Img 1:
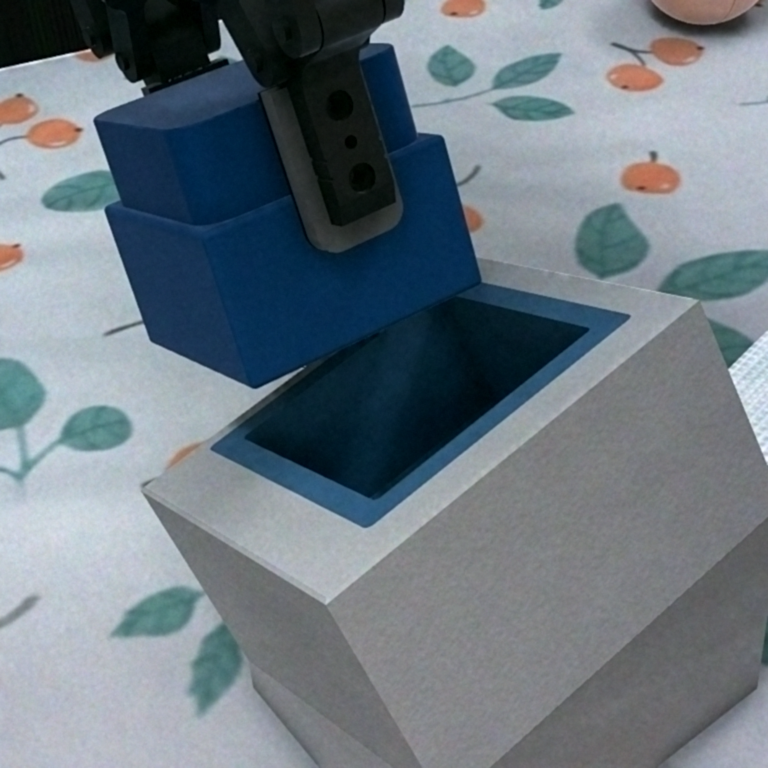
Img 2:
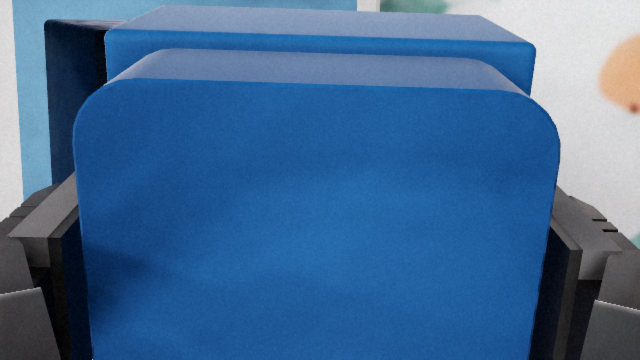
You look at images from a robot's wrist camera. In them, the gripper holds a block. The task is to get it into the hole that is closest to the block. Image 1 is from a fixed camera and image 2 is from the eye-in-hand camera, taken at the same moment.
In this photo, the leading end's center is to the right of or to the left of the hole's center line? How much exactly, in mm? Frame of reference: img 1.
13 mm left

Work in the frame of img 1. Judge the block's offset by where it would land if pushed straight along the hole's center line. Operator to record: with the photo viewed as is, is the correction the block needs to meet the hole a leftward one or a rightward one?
Rightward

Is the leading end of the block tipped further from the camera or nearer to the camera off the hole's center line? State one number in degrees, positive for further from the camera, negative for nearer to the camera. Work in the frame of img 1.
-4.0

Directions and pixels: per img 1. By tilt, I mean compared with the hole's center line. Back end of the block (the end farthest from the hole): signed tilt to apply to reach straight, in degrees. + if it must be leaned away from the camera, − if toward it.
-4.0°

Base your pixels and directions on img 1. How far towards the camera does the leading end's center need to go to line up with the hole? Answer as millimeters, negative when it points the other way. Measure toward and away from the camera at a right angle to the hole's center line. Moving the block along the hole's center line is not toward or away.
28

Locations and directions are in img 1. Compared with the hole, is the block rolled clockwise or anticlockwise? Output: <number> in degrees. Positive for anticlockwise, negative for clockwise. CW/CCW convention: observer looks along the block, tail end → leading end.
-1.4

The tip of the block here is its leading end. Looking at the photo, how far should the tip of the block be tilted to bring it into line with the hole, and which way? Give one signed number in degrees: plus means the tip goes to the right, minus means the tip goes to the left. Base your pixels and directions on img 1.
10.6°

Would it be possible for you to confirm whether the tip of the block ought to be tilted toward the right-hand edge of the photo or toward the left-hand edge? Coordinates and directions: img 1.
It ought to be tilted toward the right-hand edge.
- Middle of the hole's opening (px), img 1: [409, 385]
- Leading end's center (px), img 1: [311, 315]
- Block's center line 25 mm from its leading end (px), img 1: [281, 219]
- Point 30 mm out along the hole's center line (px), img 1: [353, 278]
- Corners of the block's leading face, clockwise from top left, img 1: [149, 344], [357, 252], [485, 284], [254, 392]
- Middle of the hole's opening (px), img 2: [187, 160]
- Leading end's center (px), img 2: [317, 162]
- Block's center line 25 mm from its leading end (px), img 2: [315, 207]
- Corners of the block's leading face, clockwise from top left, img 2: [159, 3], [484, 14], [452, 299], [173, 290]
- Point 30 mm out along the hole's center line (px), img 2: [157, 180]
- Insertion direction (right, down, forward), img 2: [0.00, -0.15, 0.99]
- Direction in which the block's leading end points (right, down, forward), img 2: [0.01, -0.34, 0.94]
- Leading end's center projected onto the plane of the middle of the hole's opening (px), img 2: [317, 154]
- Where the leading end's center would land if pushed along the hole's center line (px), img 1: [339, 368]

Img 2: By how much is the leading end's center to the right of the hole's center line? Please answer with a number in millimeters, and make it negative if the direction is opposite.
30
